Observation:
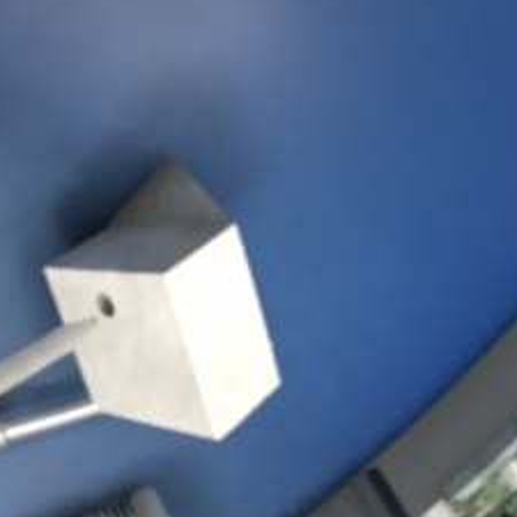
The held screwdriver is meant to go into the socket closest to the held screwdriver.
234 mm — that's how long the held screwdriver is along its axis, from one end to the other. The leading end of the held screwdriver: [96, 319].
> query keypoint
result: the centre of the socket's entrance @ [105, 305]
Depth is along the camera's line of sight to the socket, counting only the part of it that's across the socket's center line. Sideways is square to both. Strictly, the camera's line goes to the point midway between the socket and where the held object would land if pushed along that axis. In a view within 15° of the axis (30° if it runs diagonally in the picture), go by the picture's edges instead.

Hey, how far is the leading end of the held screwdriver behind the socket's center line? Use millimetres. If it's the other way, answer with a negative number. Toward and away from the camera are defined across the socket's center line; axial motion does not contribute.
-5.0
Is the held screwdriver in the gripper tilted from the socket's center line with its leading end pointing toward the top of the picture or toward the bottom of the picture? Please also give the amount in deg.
1° down
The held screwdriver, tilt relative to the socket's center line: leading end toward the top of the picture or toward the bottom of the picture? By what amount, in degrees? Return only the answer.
1° down
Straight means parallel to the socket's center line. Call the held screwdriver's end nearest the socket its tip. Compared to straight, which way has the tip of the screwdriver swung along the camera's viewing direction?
Away from the camera
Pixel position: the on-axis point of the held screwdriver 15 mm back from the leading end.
[54, 345]
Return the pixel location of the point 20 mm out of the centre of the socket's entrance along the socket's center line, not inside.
[47, 342]
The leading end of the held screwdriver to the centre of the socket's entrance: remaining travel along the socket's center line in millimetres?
7.7 mm
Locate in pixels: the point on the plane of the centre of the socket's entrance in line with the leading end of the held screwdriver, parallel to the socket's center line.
[118, 304]
